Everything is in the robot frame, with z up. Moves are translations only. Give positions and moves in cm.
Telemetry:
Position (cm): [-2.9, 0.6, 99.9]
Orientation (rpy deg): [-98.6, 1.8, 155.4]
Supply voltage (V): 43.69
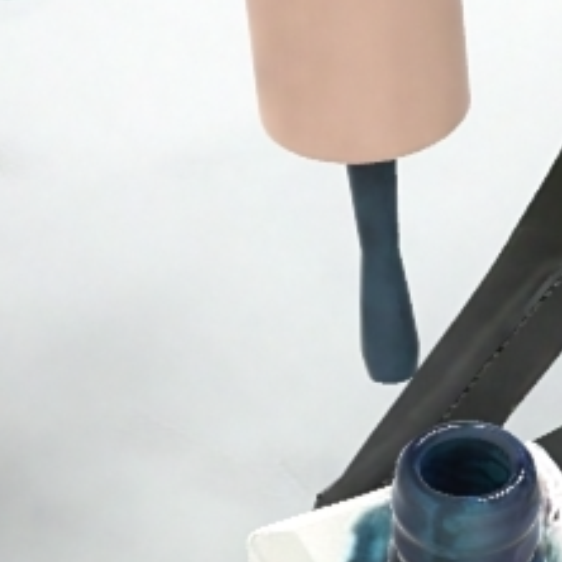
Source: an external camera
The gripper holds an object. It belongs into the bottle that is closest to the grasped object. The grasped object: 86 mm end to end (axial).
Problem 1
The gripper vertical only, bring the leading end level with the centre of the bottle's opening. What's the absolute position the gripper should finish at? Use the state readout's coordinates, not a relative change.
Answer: [-2.9, 0.6, 99.4]
